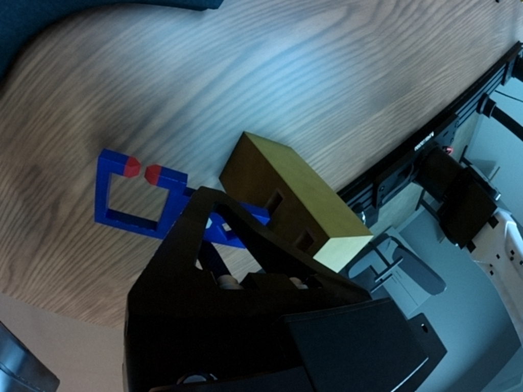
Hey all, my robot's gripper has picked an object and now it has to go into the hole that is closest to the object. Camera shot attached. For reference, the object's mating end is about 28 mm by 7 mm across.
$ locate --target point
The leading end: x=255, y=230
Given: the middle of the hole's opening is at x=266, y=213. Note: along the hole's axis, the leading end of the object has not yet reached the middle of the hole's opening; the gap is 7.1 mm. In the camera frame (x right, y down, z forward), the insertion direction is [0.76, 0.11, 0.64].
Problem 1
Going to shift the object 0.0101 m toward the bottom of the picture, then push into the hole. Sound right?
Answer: No. That move goes the wrong way. Swing the object's rear end 9.6° toward the bottom of the picture and 11.5° nearer to the camera, pivoting on its leading end. Twist it 6.0° anticlockwise, as seen from its rear end. Move the object 0.0101 m toward the top of the picture. Then slide it straight in.
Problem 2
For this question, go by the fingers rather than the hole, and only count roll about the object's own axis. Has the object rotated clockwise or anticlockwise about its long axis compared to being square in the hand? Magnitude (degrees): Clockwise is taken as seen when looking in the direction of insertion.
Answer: clockwise, 6.6°
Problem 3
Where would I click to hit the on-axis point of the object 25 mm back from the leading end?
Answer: x=213, y=220
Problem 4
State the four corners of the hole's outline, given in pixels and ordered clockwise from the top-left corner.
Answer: x=276, y=189, x=283, y=198, x=257, y=235, x=251, y=225
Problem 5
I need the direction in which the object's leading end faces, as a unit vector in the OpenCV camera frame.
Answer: [0.85, 0.26, 0.45]
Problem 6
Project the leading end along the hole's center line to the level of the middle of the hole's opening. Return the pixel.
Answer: x=265, y=230
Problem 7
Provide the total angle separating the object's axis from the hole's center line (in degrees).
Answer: 14.9°
